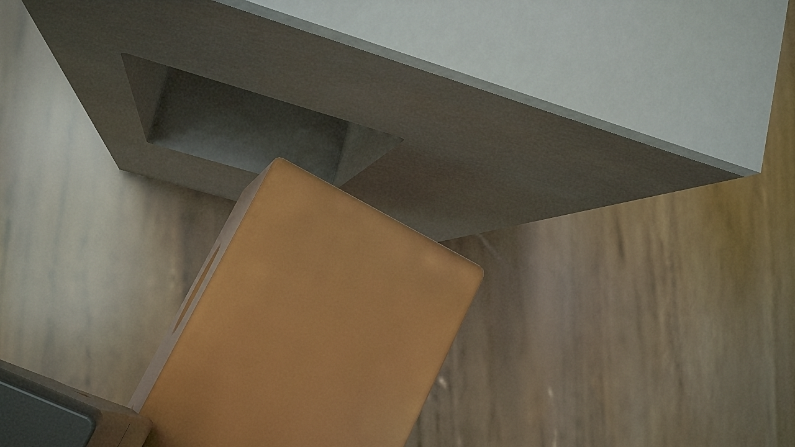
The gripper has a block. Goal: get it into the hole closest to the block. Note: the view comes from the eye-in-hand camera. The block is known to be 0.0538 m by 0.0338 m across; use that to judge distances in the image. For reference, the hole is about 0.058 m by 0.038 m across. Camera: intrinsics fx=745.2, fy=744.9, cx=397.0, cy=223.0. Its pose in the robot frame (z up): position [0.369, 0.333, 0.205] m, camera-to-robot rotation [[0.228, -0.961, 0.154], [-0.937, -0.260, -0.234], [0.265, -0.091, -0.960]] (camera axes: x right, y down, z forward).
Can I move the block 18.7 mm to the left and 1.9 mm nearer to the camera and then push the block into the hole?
Not yet. Tilt the block's tail end 13° to the right, pivoting on its leading end. Then make that move, and guide it straight in.
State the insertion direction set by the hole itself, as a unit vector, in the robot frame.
[1.00, 0.00, 0.00]
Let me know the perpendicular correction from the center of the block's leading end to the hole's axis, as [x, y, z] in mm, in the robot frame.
[0.0, 18.8, 0.1]
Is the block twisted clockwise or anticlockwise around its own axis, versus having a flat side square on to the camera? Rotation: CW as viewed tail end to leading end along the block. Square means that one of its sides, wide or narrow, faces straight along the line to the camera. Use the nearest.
Clockwise
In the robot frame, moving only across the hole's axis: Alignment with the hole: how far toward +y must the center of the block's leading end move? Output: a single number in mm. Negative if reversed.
+18.8
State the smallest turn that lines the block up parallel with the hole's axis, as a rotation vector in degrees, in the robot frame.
[0, 2, 13]
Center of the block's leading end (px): [346, 220]
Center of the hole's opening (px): [252, 141]
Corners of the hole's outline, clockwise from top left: [119, 51], [406, 138], [329, 193], [146, 142]
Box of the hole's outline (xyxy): [119, 51, 406, 193]
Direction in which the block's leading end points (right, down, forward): [0.44, -0.88, 0.16]
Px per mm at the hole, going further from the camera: 1.3
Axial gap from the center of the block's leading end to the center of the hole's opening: 8.8 mm
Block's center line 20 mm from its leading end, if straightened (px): [317, 335]
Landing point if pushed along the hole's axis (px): [358, 172]
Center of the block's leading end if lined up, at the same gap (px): [238, 191]
